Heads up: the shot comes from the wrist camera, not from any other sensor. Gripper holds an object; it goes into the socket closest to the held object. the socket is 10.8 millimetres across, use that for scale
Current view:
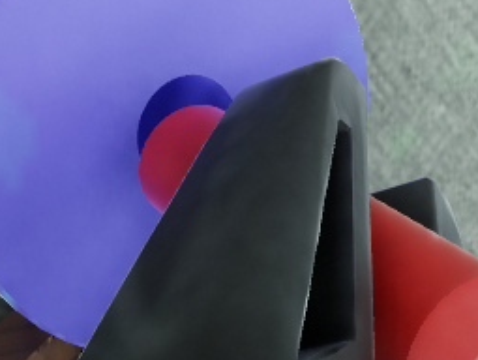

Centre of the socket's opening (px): (188, 132)
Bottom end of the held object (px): (191, 160)
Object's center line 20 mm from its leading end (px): (325, 252)
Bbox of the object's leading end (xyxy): [137, 103, 242, 215]
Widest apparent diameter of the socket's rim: 116 px
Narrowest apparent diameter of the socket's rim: 97 px
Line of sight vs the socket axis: 33°
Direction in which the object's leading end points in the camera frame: [-0.54, -0.32, 0.78]
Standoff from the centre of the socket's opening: 8.7 mm
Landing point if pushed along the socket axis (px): (143, 139)
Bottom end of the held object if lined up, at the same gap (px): (239, 152)

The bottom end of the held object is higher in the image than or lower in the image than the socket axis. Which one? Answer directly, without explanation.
Lower

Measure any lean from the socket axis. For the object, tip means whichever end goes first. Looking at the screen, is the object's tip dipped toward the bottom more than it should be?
No

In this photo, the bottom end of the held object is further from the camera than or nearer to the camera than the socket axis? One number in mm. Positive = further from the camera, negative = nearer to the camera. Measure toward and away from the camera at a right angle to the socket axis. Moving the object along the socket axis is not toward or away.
-4.2

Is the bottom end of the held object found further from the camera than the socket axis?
No
